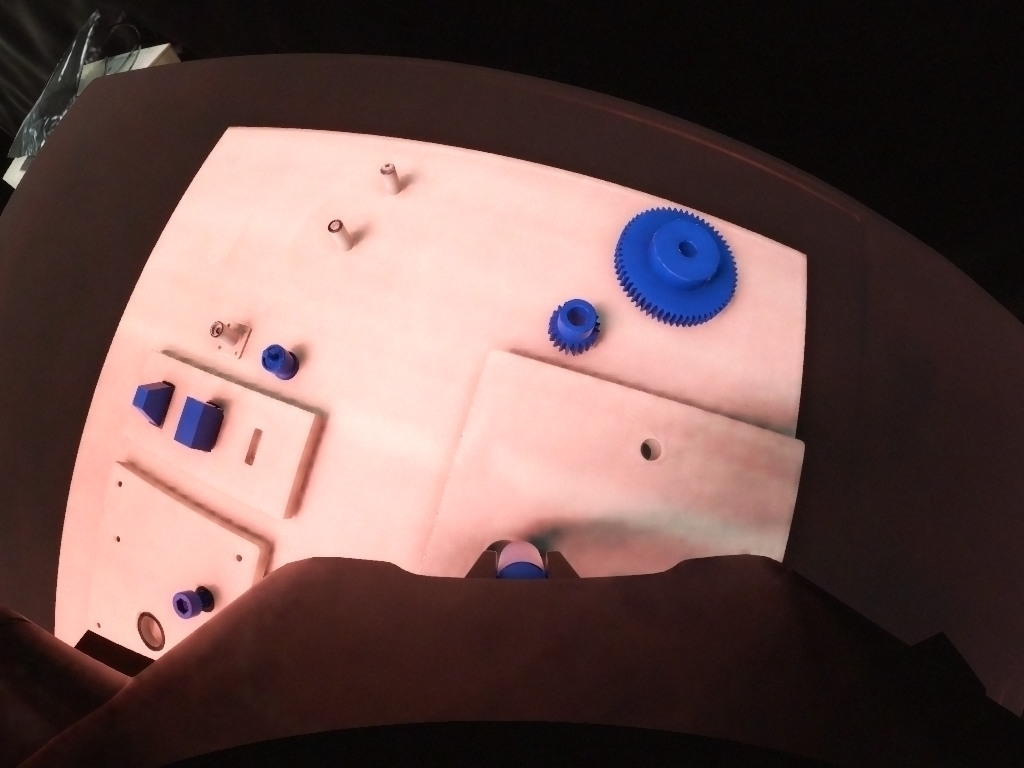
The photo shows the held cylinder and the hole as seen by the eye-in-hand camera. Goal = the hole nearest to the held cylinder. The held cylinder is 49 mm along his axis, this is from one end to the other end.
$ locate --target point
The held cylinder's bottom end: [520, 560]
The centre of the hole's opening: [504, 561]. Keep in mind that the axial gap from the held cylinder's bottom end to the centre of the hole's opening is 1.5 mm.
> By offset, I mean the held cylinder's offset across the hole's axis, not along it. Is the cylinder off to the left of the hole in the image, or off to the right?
It's off to the right.

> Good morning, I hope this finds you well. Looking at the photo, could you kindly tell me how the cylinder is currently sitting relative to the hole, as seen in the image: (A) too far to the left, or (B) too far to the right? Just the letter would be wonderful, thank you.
B

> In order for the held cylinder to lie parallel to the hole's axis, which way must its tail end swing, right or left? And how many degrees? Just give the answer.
Right, 1 degree

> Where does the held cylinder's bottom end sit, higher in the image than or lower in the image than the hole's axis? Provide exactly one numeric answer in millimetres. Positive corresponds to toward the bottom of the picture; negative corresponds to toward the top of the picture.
-0.5

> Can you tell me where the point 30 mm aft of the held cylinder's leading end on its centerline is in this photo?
[521, 575]

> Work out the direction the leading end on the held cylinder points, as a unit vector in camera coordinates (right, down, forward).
[0.01, 0.22, 0.97]

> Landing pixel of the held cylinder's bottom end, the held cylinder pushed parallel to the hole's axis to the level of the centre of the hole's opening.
[520, 560]
